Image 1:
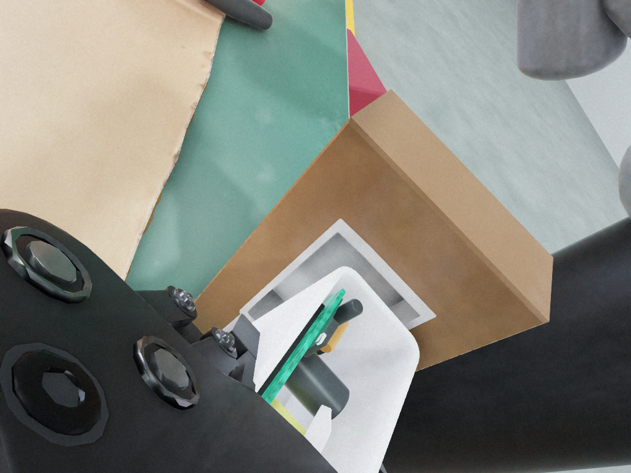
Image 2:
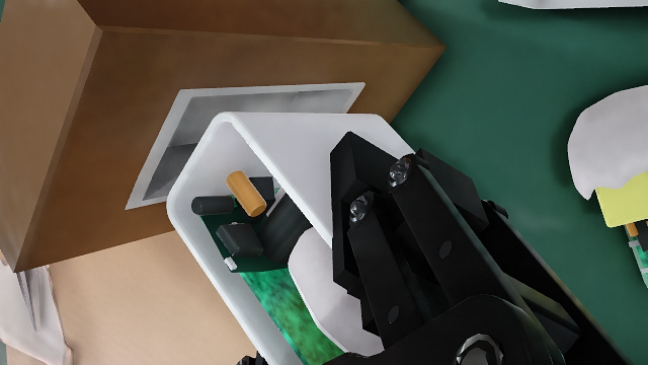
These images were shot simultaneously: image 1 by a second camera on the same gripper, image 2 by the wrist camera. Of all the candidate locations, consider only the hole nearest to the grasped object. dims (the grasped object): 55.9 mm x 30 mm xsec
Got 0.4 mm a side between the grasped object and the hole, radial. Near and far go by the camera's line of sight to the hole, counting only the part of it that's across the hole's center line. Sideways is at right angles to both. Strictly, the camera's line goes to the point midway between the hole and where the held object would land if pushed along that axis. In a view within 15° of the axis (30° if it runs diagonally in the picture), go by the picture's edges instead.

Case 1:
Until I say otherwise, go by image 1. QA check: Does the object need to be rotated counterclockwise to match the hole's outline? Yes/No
Yes
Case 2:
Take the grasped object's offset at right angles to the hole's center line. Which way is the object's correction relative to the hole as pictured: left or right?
Left
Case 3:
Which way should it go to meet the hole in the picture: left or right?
Left
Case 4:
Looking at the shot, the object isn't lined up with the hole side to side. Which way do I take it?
Left
